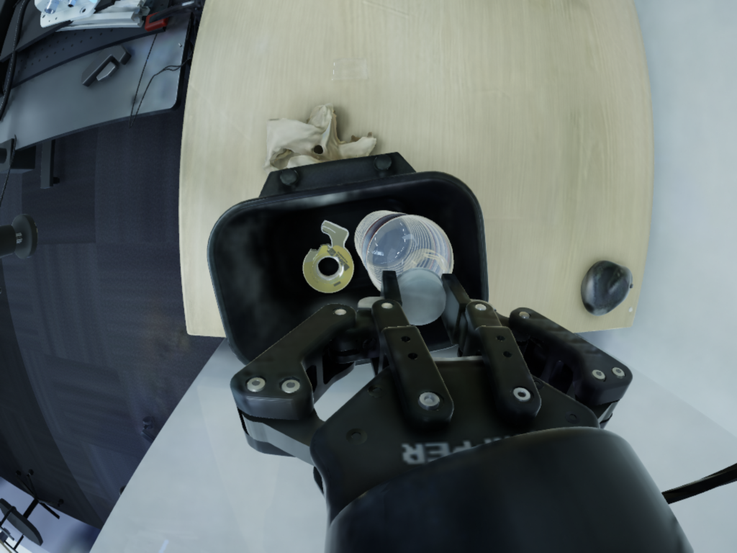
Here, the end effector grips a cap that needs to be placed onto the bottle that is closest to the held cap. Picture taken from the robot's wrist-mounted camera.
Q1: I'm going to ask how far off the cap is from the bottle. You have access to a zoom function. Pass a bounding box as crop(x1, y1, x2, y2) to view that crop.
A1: crop(370, 230, 490, 350)
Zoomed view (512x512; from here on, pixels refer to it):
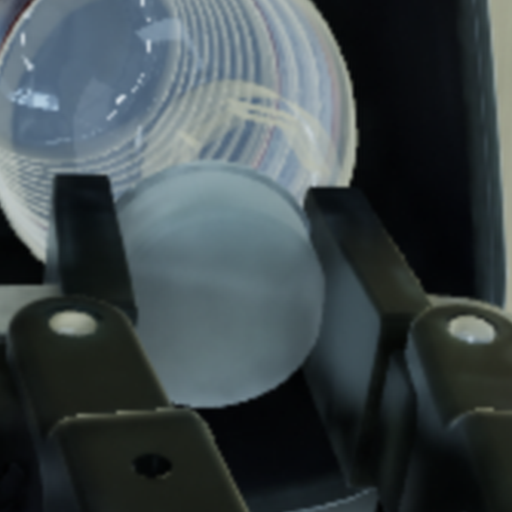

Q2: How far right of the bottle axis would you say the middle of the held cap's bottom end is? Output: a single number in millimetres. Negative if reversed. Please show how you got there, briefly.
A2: Leading end at (202, 268), bottle at (255, 188)
Gap along the axis ≈ 15.9 mm
Pushed straight on, it lands at (172, 236)
Its miss has a component of 81.1 px left
Scale that way ≈ 7.06 px/mm
Offset = 81.1 / 7.06 = 11.5 mm
Answer: -11.5

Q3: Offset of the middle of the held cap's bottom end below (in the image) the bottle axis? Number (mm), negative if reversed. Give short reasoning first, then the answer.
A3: Leading end at (202, 268), bottle at (255, 188)
Gap along the axis ≈ 15.9 mm
Pushed straight on, it lands at (172, 236)
Its miss has a component of 45.6 px down in the image
Scale that way ≈ 7.15 px/mm
Offset = 45.6 / 7.15 = 6.4 mm
Answer: +6.4

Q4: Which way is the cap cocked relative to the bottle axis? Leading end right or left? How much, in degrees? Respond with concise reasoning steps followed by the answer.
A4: Leading end at (202, 268)
10 mm back along its center line: (214, 305)
If it were straight, that would be at (223, 291)
The difference has a component of 8.5 px left
At about 8.12 px/mm, that's 8.5 / 8.12 = 1.0 mm
Its tail end leans asin(1.0 / 10) = 6° that way, so its leading end points right
Answer: Right, 6 deg

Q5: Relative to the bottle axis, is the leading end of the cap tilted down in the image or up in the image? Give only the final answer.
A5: Up

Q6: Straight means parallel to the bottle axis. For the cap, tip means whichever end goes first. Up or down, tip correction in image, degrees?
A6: Down 10°

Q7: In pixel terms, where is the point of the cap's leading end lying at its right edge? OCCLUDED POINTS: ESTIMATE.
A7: (315, 269)

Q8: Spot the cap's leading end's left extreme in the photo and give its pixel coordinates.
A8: (86, 266)

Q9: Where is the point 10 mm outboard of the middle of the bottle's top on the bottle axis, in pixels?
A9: (277, 205)
